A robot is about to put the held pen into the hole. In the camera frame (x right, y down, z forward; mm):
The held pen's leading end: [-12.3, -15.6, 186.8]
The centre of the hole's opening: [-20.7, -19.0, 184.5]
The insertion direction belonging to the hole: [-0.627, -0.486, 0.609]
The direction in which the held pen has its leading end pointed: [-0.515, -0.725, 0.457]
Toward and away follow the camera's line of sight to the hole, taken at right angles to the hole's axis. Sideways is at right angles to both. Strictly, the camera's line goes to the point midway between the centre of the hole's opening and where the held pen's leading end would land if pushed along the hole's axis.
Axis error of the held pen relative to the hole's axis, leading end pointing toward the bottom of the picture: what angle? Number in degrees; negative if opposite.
-15
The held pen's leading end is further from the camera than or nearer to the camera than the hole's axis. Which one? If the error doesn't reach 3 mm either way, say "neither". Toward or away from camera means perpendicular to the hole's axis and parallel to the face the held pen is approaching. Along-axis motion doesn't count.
Further
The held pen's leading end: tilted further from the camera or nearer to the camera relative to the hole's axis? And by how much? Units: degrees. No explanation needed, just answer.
Nearer, 9 degrees
